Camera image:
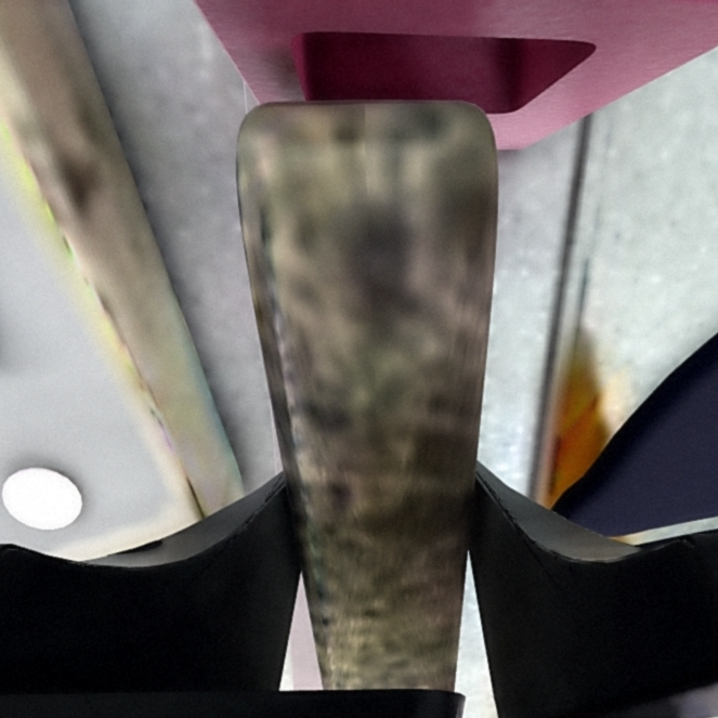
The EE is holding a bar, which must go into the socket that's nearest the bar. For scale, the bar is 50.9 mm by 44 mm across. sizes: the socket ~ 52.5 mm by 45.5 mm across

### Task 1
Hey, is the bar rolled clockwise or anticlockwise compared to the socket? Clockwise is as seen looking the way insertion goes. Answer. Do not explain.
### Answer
anticlockwise
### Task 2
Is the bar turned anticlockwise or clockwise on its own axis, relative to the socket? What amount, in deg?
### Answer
anticlockwise, 7 degrees
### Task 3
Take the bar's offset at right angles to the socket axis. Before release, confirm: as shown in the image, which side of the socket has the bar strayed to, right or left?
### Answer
Left
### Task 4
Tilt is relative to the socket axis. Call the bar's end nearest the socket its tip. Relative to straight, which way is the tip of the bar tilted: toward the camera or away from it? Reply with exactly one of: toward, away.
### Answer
toward
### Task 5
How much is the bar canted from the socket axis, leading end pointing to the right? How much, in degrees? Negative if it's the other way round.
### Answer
0
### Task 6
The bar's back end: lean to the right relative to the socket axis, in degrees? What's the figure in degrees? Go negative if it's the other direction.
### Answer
0
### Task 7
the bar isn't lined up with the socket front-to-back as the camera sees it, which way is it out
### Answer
forward, toward the camera
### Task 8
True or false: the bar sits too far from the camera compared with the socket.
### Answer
False
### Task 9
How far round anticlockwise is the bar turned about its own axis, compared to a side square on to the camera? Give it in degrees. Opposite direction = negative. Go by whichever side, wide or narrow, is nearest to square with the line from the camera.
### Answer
3
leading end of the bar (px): [370, 106]
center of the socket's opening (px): [429, 83]
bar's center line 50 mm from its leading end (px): [378, 339]
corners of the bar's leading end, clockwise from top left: [242, 97], [485, 95], [460, 113], [288, 114]
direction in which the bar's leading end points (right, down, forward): [-0.01, -0.86, -0.51]
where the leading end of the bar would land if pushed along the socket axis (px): [369, 80]
